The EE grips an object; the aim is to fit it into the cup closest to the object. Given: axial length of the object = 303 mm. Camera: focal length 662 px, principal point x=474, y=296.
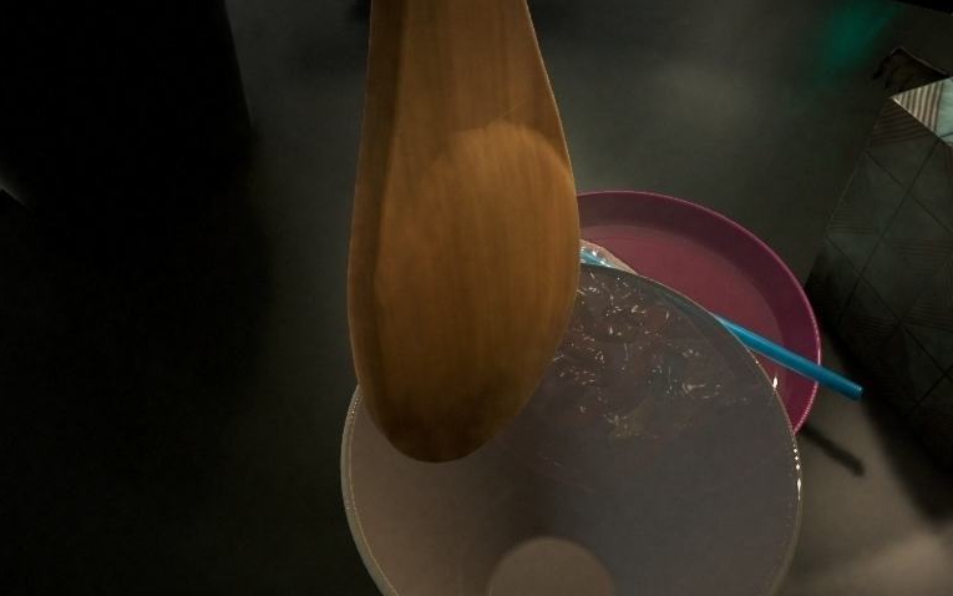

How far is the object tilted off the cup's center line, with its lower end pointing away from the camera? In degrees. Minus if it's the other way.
-12
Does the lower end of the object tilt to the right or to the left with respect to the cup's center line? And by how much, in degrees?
Right, 1°
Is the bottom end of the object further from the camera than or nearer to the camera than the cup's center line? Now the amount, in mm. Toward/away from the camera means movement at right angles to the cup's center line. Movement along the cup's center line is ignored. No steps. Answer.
Nearer, 0.1 mm
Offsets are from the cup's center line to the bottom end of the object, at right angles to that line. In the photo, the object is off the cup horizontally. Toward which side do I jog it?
The right side
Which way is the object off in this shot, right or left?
It's off to the left.
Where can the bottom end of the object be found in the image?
x=481, y=435
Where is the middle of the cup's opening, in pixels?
x=561, y=435
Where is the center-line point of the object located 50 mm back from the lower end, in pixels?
x=456, y=252
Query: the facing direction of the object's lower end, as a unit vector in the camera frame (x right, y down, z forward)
[0.09, 0.75, 0.66]
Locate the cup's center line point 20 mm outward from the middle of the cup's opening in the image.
x=564, y=391
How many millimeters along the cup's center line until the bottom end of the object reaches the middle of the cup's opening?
2.2 mm
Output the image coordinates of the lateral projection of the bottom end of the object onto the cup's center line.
x=561, y=430
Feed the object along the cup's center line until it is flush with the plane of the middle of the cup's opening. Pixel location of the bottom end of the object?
x=482, y=439
